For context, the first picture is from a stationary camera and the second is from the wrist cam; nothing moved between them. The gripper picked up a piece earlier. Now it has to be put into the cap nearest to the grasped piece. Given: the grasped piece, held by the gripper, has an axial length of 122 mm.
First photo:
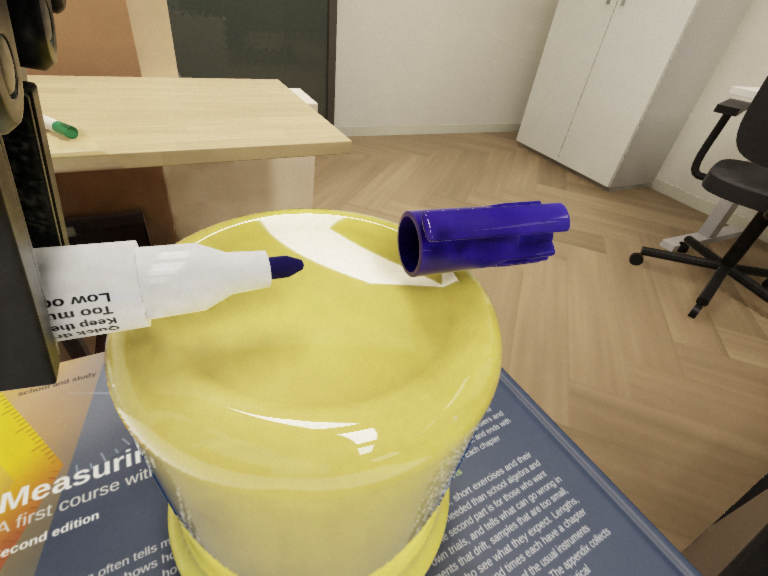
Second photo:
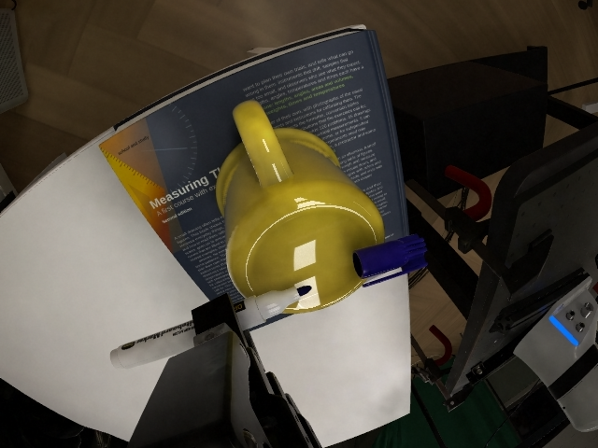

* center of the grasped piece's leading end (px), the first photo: (304, 264)
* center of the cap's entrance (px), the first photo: (408, 244)
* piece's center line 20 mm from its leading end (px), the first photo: (197, 277)
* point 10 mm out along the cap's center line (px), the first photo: (367, 248)
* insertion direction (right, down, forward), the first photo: [0.95, -0.12, 0.30]
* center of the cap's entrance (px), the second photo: (357, 264)
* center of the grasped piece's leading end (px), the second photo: (311, 286)
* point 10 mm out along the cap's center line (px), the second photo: (339, 269)
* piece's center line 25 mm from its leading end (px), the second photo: (266, 305)
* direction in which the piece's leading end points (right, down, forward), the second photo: [0.92, -0.38, 0.10]
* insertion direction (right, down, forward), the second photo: [0.97, -0.22, 0.12]
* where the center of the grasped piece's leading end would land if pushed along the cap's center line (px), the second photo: (358, 274)
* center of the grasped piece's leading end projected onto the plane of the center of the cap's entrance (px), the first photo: (418, 252)

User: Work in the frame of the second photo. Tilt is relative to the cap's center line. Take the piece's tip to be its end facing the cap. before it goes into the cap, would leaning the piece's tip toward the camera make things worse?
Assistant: yes

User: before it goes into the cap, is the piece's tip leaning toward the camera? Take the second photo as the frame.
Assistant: yes

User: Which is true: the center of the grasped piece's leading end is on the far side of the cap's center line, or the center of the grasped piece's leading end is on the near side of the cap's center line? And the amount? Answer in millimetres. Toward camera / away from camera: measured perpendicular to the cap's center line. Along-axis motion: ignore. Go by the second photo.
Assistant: 3.2 mm to the far side

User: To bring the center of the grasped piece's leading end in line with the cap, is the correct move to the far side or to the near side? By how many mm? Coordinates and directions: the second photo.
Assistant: 3.2 mm to the near side

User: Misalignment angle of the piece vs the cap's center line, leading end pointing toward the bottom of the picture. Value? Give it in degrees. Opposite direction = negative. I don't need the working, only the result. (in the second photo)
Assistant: -9

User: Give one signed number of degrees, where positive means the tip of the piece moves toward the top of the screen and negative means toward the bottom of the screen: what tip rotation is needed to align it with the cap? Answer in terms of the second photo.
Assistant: -9

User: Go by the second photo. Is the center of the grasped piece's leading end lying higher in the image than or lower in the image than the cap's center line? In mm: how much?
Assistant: 4.9 mm lower

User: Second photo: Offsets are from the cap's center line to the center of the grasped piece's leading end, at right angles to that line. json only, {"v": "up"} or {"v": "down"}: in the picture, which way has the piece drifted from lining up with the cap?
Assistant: {"v": "down"}

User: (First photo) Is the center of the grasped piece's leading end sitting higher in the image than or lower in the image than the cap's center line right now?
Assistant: lower
